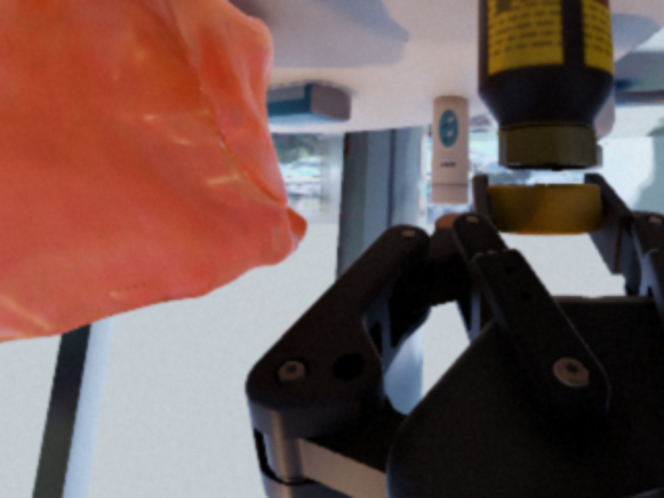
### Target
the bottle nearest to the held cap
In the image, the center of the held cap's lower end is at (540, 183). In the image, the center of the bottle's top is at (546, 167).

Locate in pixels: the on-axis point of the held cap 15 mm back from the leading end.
(541, 225)
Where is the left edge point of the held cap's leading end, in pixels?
(485, 183)
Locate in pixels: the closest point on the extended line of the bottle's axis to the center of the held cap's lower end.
(547, 183)
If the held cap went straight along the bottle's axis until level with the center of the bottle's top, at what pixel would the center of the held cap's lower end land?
(540, 167)
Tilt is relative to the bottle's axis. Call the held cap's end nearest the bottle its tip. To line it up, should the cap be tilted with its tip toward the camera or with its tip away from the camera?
Tilt it 3° with its tip away from the camera.
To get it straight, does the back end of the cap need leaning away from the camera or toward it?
Toward the camera
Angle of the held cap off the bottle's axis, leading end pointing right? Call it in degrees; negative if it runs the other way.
0
